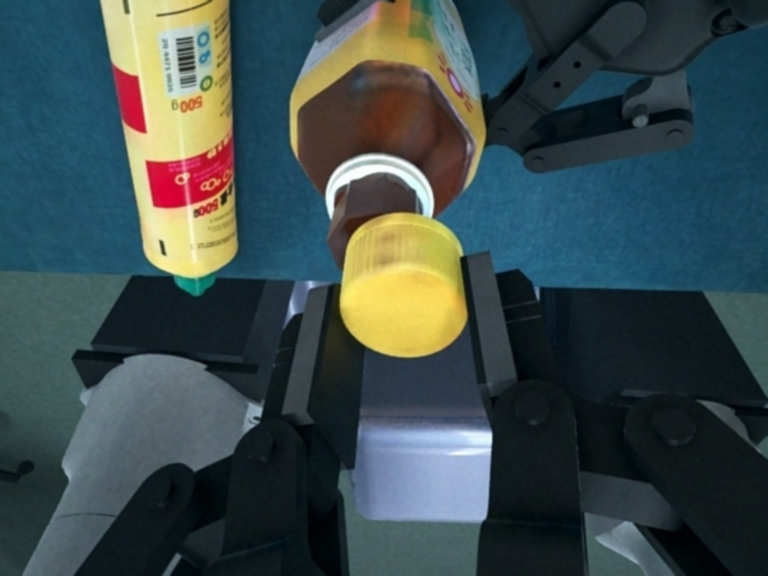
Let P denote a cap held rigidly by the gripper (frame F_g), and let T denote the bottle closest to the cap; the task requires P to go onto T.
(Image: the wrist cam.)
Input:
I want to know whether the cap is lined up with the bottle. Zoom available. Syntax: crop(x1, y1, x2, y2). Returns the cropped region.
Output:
crop(270, 160, 500, 390)
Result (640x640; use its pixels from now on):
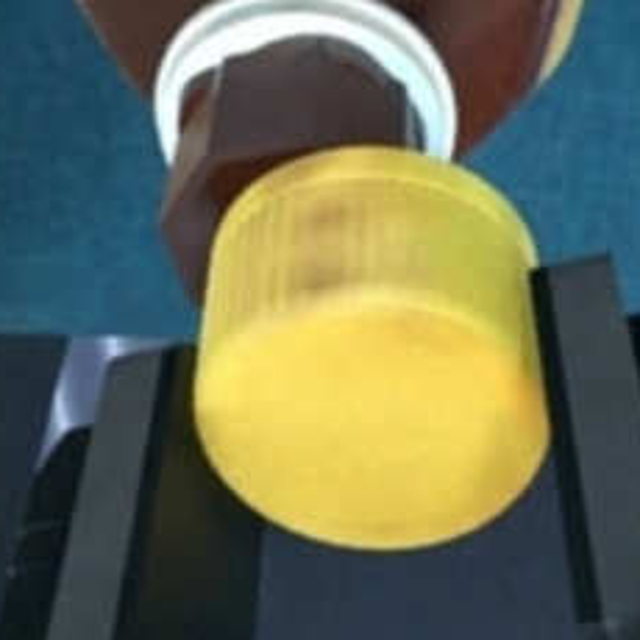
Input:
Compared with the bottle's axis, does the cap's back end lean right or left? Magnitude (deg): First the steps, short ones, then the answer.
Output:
Leading end at [370, 284]
10 mm back along its center line: [369, 359]
If it were straight, that would be at [369, 359]
The difference has a component of 0.1 px right
At about 11.86 px/mm, that's 0.1 / 11.86 = 0.0 mm
Its back end leans asin(0.0 / 10) = 0° that way
Answer: 0 deg
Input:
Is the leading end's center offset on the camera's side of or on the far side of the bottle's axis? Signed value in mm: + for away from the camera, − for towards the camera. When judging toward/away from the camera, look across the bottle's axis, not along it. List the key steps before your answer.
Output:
Leading end at [370, 284], bottle at [293, 244]
Gap along the axis ≈ 3.2 mm
Pushed straight on, it lands at [371, 261]
Its miss has a component of 13.1 px away from the camera
Scale that way ≈ 8.68 px/mm
Offset = 13.1 / 8.68 = 1.5 mm
Answer: 1.5
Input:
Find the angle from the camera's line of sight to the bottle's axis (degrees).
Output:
38 deg
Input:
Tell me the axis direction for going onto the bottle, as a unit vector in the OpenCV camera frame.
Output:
[0.04, -0.67, 0.74]
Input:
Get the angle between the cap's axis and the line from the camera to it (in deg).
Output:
40 deg
